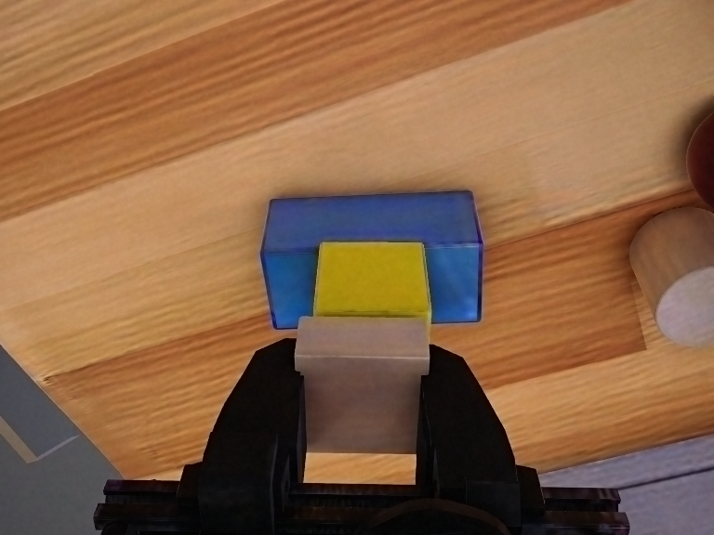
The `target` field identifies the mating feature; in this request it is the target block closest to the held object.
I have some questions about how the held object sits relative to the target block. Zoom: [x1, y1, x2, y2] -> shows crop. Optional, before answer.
[210, 180, 490, 460]
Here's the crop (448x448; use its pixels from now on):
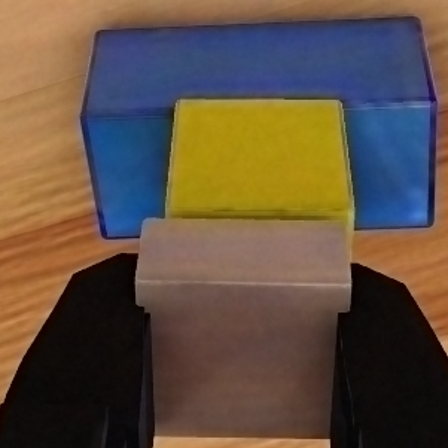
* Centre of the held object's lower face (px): [243, 296]
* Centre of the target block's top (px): [259, 284]
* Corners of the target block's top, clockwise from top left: [164, 209], [356, 210], [347, 353], [170, 351]
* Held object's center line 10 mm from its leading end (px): [243, 342]
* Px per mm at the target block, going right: 6.5
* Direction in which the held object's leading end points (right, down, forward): [0.02, -0.56, 0.83]
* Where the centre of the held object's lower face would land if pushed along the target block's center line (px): [244, 273]

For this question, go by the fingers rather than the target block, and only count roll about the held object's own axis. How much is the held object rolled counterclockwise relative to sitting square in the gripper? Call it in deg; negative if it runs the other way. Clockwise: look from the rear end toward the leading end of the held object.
0

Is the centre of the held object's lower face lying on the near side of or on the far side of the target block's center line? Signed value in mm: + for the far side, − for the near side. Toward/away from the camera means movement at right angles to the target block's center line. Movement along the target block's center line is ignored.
-2.2

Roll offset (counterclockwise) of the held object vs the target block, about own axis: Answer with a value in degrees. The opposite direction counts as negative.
-1

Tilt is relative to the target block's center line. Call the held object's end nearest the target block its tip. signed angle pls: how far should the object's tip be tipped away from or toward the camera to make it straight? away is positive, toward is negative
-2°
